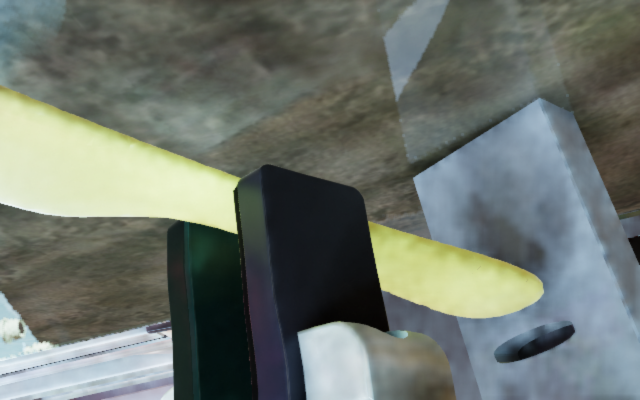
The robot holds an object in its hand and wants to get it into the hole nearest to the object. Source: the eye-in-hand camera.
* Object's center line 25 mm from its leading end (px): x=458, y=284
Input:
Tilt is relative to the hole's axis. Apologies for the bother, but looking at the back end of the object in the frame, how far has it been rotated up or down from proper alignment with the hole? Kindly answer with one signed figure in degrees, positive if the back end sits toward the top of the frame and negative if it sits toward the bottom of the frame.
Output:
+7°
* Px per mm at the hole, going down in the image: 4.1
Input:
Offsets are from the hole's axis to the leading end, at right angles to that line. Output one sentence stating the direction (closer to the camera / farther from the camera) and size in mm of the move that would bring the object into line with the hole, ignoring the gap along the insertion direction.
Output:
Move it 3 mm farther from the camera.
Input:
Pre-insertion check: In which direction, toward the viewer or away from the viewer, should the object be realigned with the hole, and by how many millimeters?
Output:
Away from the viewer, 3 mm
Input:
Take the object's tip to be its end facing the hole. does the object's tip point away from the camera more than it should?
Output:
no
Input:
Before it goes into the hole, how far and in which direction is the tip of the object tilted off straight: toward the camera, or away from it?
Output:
2° toward the camera
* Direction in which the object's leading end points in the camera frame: [0.72, 0.26, 0.64]
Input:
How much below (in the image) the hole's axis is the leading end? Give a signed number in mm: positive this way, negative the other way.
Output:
-9
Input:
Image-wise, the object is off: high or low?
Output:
High
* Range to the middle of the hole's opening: 18.8 cm
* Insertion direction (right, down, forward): [0.72, 0.14, 0.68]
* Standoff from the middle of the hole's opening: 9 mm
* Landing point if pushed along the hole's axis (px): x=542, y=306
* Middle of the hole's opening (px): x=532, y=342
